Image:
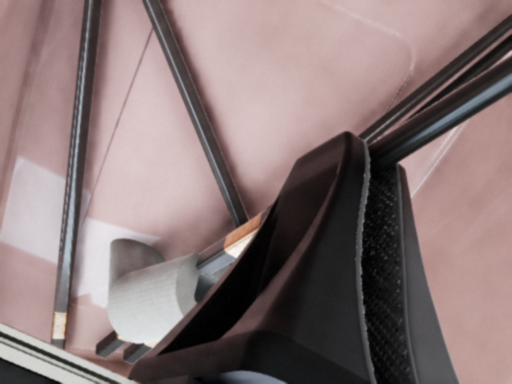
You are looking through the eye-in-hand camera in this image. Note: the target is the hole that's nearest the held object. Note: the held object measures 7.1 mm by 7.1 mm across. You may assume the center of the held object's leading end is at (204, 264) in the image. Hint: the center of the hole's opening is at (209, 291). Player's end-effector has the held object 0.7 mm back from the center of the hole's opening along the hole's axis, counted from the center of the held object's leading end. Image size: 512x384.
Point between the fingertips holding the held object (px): (356, 161)
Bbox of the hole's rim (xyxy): [192, 270, 225, 312]
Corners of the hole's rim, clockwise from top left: (200, 270), (225, 282), (218, 312), (192, 301)
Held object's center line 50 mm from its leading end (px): (295, 208)
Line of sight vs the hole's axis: 38 degrees
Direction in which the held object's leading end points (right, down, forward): [-0.59, 0.42, 0.69]
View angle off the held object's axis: 38 degrees
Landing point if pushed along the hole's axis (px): (203, 265)
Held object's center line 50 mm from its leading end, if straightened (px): (310, 235)
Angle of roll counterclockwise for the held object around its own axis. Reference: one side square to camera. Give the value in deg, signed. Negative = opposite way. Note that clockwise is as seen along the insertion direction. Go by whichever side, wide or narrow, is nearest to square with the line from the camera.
35
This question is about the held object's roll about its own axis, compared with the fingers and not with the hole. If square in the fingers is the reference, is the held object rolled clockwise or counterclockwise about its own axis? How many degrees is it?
Counterclockwise, 1 degree
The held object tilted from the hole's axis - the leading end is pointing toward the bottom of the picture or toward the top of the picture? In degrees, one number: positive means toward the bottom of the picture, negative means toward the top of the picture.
10
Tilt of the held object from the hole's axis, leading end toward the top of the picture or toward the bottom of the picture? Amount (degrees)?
Down, 10 degrees
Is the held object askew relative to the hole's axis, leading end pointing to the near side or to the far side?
Far side
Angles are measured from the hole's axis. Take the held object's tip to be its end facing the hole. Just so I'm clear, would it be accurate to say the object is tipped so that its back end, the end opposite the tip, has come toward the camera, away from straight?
Yes
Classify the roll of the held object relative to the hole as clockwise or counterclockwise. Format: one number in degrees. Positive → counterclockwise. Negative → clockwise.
-6
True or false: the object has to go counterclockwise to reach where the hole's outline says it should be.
True.
